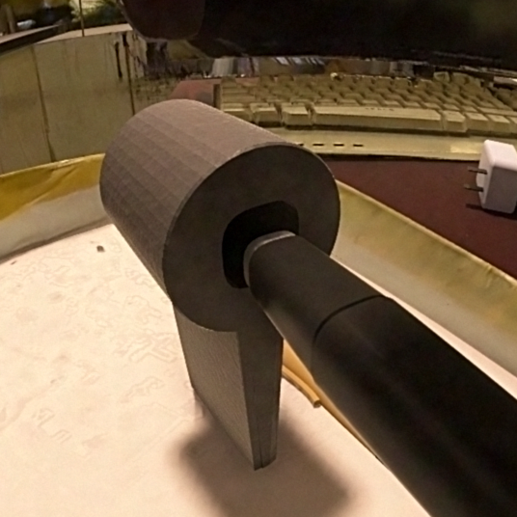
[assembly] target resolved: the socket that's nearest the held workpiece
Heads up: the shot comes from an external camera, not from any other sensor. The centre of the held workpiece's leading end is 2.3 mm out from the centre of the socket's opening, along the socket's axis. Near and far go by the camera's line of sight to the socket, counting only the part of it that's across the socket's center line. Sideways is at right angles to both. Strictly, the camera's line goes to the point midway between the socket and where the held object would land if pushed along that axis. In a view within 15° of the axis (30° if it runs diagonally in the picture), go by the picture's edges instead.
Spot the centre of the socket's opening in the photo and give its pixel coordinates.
(262, 245)
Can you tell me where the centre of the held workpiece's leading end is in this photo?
(269, 258)
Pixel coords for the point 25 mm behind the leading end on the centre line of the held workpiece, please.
(352, 339)
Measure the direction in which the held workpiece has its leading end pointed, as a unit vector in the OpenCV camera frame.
[-0.51, -0.49, 0.71]
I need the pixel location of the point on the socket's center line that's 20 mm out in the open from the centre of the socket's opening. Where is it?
(333, 302)
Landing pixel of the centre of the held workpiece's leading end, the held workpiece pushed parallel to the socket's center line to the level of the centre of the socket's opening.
(262, 252)
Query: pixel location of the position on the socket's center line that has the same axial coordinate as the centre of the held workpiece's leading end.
(269, 251)
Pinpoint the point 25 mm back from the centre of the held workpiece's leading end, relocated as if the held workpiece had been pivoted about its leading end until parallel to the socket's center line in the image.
(364, 336)
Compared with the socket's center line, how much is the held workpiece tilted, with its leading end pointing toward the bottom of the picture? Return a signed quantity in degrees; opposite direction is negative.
-3
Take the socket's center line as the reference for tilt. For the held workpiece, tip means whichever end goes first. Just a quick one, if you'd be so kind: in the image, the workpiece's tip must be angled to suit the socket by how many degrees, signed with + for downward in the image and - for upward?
+3°
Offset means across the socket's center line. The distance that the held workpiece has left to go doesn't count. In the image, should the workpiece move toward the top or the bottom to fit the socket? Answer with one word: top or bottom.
top
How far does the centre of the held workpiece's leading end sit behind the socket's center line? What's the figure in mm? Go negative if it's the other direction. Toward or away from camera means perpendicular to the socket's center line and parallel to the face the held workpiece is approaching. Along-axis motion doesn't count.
1.3
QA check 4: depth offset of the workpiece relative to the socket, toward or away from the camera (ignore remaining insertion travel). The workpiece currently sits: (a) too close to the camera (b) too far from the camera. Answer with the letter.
b
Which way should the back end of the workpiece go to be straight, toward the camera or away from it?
Away from the camera, by 5°.
